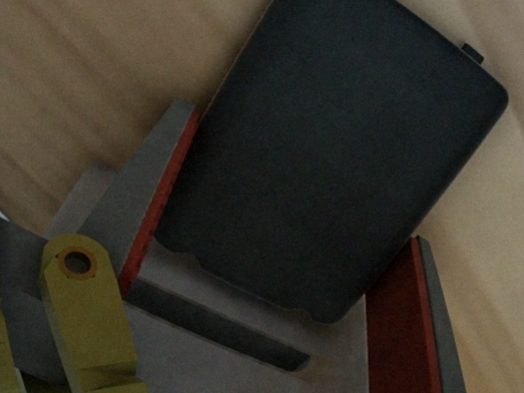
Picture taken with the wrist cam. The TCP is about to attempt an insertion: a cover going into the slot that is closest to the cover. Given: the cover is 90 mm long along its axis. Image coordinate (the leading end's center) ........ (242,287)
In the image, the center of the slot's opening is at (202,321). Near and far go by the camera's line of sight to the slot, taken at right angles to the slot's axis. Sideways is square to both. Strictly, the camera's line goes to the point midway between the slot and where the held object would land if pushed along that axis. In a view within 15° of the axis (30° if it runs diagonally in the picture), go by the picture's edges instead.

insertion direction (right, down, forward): [-0.48, 0.58, 0.66]
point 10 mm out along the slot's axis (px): (218,300)
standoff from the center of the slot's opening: 2 mm
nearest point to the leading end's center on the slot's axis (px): (205,317)
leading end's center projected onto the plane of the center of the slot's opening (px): (239,291)
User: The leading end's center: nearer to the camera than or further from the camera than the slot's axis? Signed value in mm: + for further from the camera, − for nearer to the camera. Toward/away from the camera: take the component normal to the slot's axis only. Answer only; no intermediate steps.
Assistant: 18
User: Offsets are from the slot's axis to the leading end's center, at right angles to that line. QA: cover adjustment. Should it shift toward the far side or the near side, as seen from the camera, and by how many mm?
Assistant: Near side, 18 mm
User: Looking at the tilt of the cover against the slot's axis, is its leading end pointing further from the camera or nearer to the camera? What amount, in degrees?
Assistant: 14° nearer
